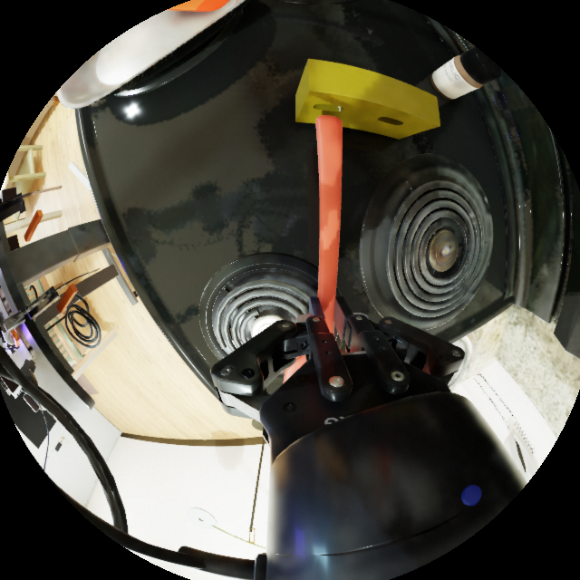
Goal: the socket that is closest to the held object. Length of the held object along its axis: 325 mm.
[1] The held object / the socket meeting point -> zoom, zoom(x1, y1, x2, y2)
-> zoom(260, 90, 390, 220)
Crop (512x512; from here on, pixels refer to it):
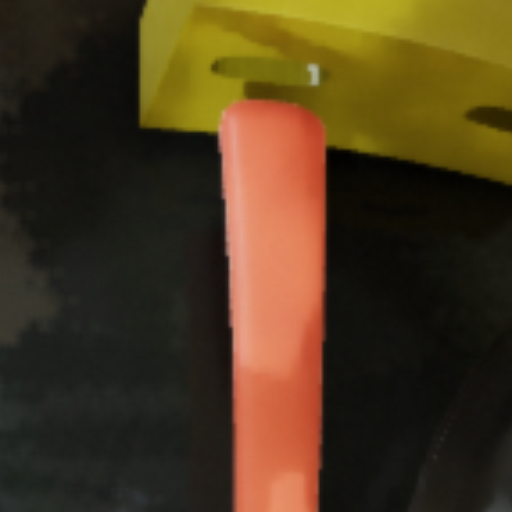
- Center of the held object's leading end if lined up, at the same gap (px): (272, 109)
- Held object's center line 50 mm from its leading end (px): (277, 339)
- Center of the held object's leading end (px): (271, 105)
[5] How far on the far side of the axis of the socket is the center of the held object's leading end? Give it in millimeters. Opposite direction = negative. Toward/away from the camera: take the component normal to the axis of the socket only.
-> -2.4
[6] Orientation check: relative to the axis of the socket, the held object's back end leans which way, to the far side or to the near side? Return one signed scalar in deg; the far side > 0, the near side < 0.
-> -3
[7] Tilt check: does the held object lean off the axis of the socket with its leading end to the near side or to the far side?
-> Far side
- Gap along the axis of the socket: 9.3 mm
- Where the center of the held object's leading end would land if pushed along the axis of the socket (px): (270, 66)
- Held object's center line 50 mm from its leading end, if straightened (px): (274, 341)
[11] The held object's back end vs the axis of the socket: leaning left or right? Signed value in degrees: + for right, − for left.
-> 1
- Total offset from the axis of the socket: 2.5 mm
